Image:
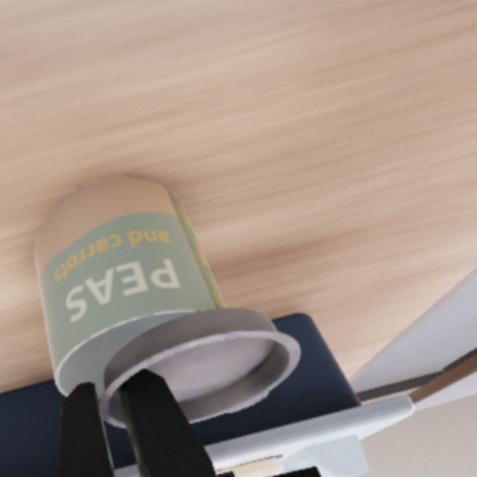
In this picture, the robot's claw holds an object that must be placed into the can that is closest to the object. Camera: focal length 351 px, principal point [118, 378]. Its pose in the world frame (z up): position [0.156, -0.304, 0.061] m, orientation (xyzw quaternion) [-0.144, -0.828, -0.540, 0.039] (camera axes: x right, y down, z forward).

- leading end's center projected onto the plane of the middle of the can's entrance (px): [185, 358]
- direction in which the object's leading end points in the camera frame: [-0.21, -0.87, 0.45]
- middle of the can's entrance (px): [146, 366]
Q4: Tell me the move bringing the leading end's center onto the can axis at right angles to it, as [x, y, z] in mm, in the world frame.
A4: [13.8, -2.7, 0.0]
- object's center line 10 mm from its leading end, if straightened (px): [196, 390]
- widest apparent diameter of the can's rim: 182 px
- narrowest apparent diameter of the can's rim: 79 px
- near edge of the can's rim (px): [126, 322]
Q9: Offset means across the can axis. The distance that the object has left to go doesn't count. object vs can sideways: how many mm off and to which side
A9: 14 mm, right
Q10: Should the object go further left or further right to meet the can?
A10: left
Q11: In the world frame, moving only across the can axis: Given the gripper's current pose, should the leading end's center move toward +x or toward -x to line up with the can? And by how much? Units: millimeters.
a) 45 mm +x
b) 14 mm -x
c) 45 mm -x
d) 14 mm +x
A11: d
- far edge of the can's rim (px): [159, 395]
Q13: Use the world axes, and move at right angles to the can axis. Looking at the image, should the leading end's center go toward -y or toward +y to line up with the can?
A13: -y
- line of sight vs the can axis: 65°
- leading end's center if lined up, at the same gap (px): [148, 372]
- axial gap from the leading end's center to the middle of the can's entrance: 2 mm
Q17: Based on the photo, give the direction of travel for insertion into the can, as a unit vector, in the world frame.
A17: [0.00, 0.00, -1.00]
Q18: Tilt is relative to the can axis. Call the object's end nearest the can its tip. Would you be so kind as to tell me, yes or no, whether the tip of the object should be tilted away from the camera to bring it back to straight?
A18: No
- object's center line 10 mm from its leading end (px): [196, 390]
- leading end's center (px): [187, 364]
